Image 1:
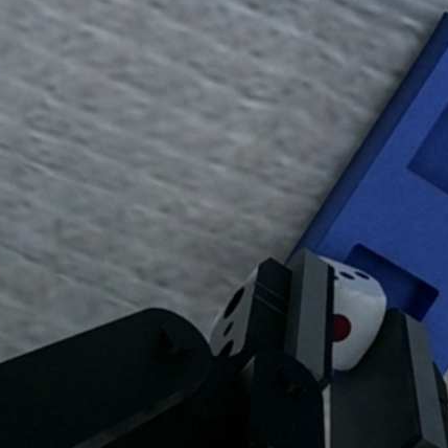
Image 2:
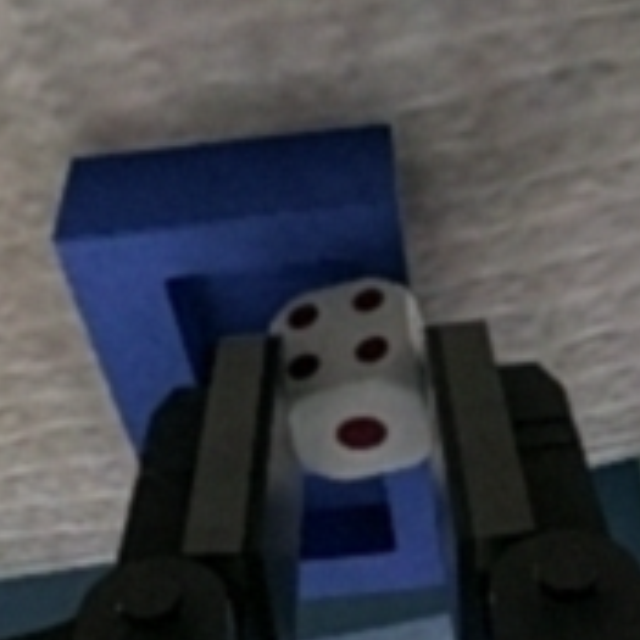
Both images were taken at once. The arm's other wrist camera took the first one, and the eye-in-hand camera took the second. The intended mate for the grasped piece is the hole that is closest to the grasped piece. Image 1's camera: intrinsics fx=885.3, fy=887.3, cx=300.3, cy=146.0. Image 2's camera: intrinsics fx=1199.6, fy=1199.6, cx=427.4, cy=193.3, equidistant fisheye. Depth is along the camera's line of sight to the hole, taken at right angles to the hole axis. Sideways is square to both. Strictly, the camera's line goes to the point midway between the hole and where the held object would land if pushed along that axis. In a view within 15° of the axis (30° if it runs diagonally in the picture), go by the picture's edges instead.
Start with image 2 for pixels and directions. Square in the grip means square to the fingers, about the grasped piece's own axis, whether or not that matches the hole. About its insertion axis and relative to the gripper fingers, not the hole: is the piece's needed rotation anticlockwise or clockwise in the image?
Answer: clockwise
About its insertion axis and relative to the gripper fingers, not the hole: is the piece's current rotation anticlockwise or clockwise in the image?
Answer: anticlockwise
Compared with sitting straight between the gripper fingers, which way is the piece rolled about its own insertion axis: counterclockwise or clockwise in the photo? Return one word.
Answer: counterclockwise
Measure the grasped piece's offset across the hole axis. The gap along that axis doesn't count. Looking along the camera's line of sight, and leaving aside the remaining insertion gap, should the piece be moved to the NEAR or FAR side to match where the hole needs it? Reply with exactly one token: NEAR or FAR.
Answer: FAR
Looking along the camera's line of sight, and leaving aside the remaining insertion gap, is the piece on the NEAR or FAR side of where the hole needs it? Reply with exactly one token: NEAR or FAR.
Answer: NEAR
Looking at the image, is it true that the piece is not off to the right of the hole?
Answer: No
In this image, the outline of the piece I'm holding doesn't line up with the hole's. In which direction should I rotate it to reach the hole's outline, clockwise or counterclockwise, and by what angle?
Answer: Clockwise, 10°.
